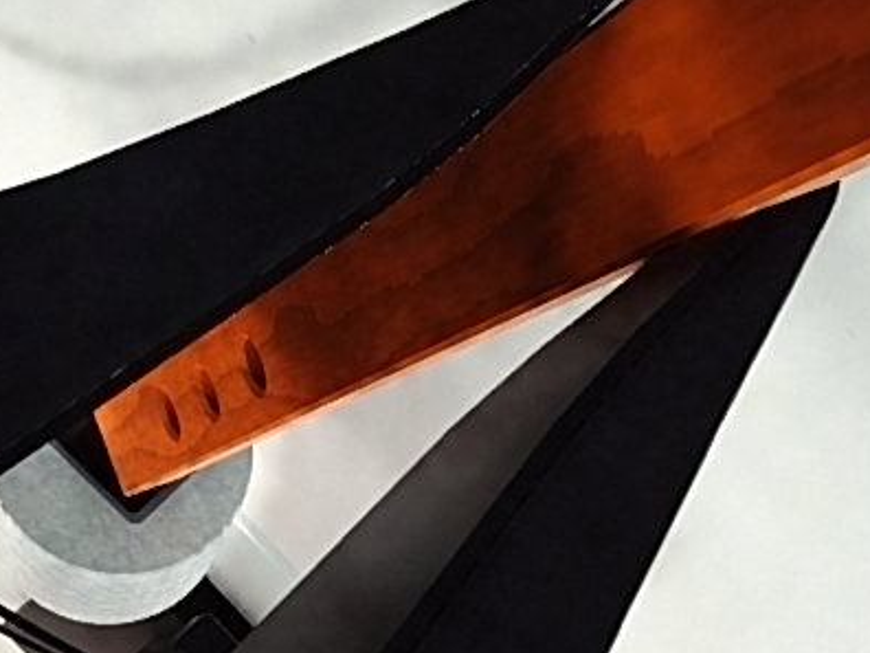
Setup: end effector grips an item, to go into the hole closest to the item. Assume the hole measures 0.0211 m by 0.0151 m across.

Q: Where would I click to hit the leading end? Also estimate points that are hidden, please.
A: (134, 444)
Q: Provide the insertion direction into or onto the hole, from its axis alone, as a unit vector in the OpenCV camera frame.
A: [-0.14, 0.34, 0.93]
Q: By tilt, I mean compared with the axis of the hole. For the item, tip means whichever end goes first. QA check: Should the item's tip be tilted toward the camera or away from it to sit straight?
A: The tip should be tilted 9° toward the camera.
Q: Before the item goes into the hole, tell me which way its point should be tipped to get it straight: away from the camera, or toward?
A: Toward
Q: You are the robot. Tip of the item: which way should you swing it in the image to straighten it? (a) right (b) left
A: a
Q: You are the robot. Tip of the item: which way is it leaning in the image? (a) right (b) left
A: b
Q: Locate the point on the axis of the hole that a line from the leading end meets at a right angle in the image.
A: (124, 430)
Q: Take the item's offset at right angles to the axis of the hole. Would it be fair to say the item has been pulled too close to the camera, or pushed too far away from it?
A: pulled
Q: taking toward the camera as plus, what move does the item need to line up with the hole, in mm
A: -2.0 mm
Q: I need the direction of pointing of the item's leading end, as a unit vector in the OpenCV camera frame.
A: [-0.28, 0.15, 0.95]
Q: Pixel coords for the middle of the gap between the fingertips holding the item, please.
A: (691, 101)
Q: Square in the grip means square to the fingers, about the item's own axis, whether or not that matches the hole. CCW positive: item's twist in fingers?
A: -22°
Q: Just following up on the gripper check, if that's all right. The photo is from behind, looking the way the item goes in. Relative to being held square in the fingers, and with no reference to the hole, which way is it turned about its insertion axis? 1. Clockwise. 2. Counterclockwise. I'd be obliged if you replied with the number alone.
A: 1
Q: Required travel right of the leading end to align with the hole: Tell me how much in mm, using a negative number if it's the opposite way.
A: -2.2
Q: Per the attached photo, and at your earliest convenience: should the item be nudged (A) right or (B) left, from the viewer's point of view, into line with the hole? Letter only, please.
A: B
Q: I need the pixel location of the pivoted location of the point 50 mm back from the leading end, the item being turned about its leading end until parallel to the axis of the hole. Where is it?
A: (165, 328)
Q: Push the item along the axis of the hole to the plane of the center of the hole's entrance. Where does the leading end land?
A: (130, 459)
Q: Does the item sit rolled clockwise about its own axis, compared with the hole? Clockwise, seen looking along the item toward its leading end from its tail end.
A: yes
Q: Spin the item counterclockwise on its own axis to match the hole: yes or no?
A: yes
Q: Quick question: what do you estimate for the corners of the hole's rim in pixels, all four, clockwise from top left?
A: (47, 432), (109, 377), (193, 459), (133, 516)
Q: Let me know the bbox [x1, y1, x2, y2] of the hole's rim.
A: [47, 377, 193, 516]
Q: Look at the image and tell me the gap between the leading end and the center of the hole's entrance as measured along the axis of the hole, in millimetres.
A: 8.3 mm
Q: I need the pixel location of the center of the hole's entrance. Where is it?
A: (121, 445)
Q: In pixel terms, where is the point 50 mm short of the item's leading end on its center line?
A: (215, 396)
